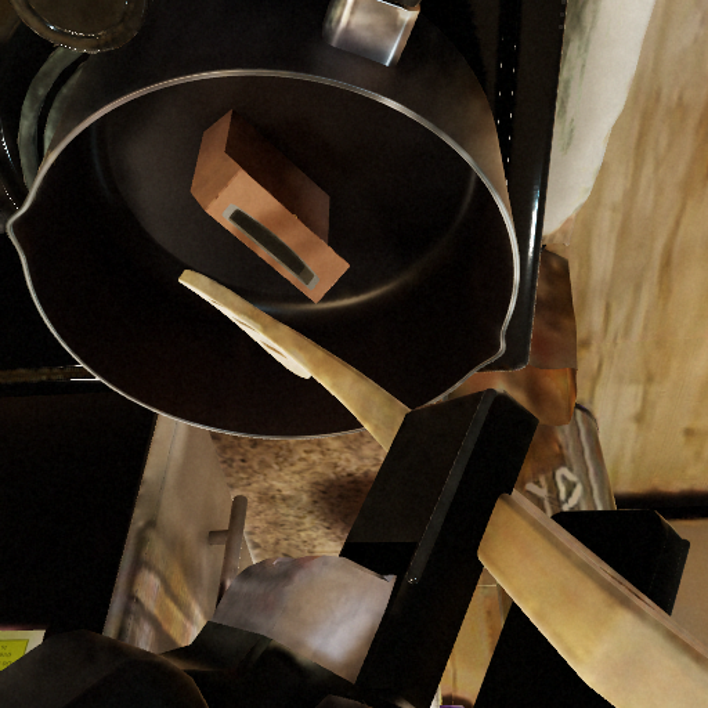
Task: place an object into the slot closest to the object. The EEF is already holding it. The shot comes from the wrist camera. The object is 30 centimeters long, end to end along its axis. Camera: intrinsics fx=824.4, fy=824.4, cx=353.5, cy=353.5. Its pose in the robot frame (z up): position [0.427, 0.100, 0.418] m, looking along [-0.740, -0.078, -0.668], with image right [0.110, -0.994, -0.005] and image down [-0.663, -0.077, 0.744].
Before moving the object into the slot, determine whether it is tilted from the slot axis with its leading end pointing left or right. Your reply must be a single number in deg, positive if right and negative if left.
+3

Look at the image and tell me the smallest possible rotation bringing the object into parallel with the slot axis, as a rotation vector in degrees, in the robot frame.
[2, -14, -6]

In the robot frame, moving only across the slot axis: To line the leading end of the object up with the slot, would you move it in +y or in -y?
-y

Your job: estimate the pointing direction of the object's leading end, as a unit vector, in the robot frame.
[-0.62, 0.23, -0.75]

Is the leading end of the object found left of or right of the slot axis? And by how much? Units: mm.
left, 21.5 mm

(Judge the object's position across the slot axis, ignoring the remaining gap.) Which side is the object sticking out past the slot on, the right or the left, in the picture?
left

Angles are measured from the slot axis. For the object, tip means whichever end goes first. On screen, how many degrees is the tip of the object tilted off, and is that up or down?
15°, down

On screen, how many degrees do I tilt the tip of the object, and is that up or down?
15°, up

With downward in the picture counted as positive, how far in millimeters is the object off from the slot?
+25.0 mm
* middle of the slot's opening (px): [274, 246]
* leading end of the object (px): [229, 309]
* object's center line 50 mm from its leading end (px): [249, 325]
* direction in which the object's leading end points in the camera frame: [-0.29, -0.16, 0.94]
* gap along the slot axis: 1.6 mm
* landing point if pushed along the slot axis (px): [228, 308]
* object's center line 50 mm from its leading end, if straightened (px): [259, 358]
